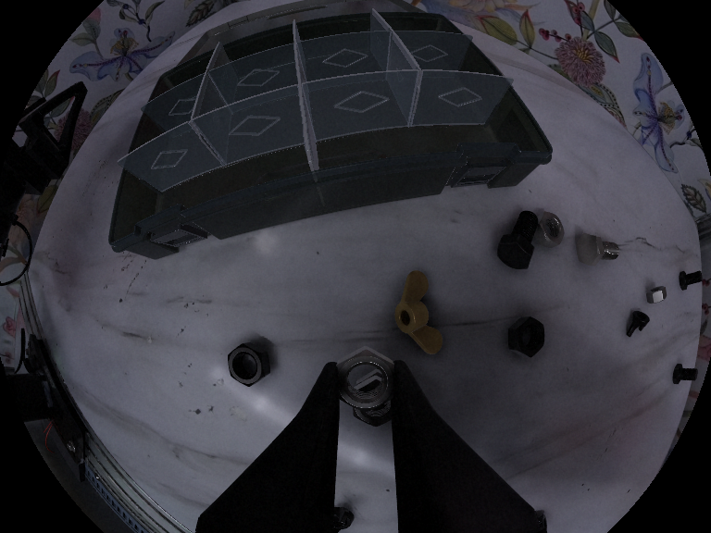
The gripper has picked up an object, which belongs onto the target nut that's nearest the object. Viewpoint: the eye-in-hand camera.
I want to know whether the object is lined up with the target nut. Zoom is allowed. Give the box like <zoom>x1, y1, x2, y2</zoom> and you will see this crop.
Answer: <zoom>230, 260, 460, 490</zoom>
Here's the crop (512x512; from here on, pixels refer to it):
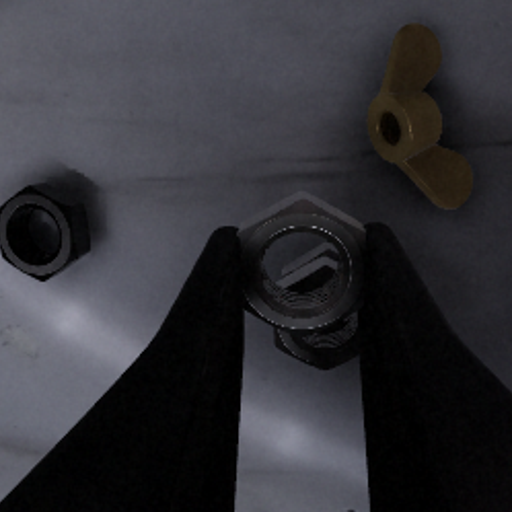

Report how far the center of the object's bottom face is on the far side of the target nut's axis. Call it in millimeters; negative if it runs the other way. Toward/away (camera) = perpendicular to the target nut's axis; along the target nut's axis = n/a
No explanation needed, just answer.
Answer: -19.5
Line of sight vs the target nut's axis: 19°

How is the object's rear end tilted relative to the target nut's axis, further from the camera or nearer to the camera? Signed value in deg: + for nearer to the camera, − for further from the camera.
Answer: -3
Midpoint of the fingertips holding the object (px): (301, 254)
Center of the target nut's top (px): (325, 321)
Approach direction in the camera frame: [0.03, 0.21, 0.98]
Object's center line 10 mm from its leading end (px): (302, 269)
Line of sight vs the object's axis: 15°
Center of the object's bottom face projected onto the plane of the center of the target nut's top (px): (300, 241)
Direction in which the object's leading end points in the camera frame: [0.02, 0.16, 0.99]
